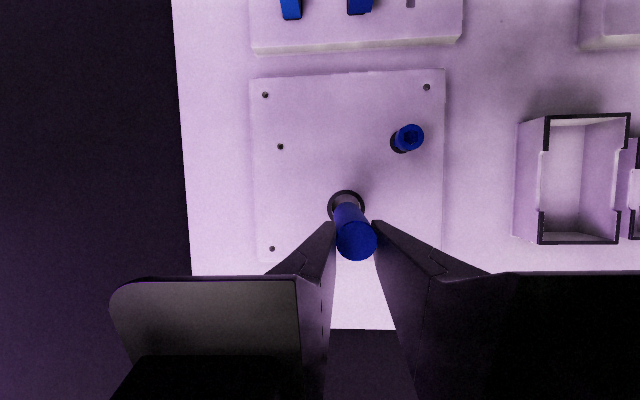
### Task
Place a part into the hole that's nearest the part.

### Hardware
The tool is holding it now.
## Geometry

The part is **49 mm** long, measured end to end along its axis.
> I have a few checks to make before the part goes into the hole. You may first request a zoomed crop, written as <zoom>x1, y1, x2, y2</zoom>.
<zoom>280, 160, 380, 260</zoom>
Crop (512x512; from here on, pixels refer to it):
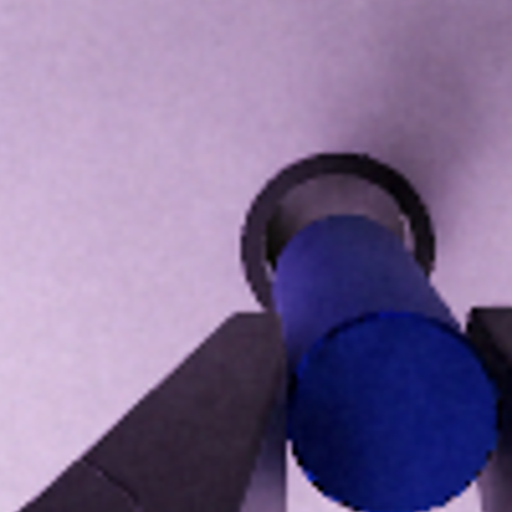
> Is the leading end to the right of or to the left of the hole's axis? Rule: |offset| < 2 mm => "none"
none
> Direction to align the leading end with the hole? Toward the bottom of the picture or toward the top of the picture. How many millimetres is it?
Up, 4 mm
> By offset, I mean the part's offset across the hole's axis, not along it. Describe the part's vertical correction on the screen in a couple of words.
Move it up
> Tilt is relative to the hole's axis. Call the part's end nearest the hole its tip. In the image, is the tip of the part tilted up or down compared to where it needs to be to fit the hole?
up
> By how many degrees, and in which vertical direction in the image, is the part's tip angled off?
2° up
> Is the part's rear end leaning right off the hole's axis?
Yes
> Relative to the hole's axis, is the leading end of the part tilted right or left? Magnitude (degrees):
Left, 2°
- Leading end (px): (344, 283)
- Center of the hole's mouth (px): (337, 248)
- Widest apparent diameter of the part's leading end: 143 px
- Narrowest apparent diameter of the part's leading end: 139 px
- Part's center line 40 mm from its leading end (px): (380, 383)
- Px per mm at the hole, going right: 8.7
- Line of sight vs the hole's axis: 8°
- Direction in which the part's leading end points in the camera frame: [0.04, -0.14, 0.99]
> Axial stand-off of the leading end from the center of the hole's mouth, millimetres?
Can't tell exactly when looking along the axis: about 0 to 13 mm. A look from the side would help.
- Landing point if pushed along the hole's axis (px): (343, 279)
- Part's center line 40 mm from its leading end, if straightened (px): (363, 362)
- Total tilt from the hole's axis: 3°
